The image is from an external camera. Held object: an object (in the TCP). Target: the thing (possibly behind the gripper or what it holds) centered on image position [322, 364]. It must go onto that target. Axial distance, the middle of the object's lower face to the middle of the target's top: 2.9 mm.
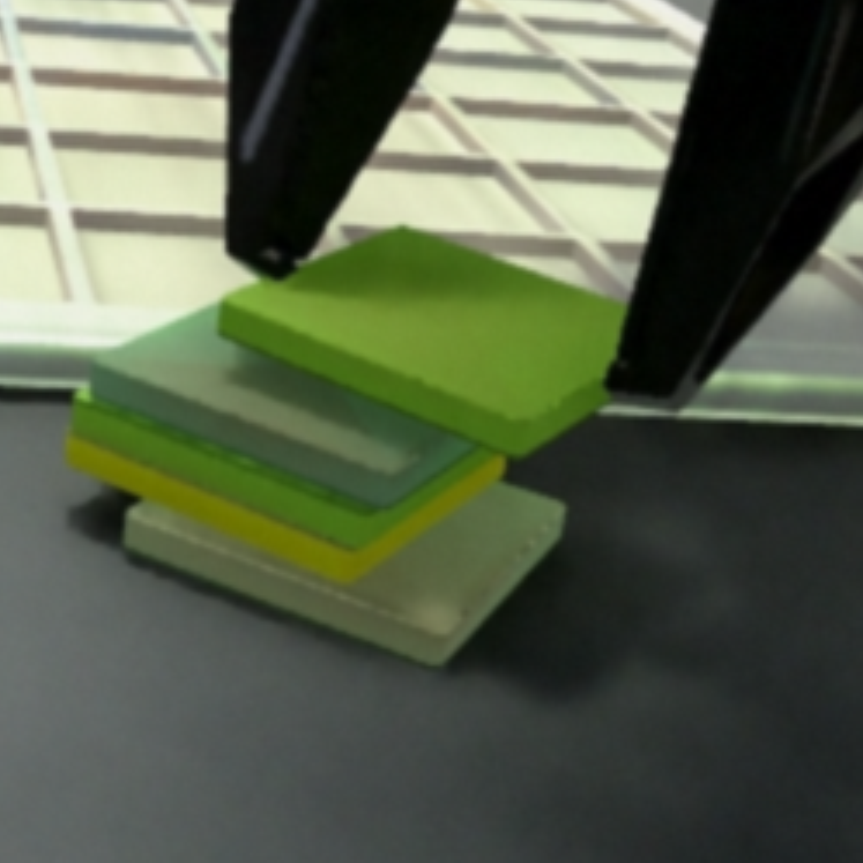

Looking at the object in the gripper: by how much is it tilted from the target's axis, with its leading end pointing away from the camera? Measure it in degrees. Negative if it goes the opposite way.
2
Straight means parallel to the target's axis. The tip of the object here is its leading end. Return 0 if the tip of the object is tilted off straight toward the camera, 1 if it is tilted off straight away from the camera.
1
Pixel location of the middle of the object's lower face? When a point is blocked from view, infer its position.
(449,348)
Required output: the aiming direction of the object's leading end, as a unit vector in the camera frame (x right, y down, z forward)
[-0.10, 0.93, 0.36]
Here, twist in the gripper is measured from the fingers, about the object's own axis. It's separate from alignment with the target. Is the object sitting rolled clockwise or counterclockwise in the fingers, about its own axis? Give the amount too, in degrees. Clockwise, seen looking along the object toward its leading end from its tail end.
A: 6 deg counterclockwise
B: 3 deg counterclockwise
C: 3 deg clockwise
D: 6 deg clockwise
D
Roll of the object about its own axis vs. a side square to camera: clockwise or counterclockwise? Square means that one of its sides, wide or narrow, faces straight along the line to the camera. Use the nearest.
clockwise
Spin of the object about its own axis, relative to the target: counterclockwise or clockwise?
clockwise
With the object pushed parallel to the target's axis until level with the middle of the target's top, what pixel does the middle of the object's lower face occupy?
(443,383)
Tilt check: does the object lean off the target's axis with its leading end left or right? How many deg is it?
0 deg
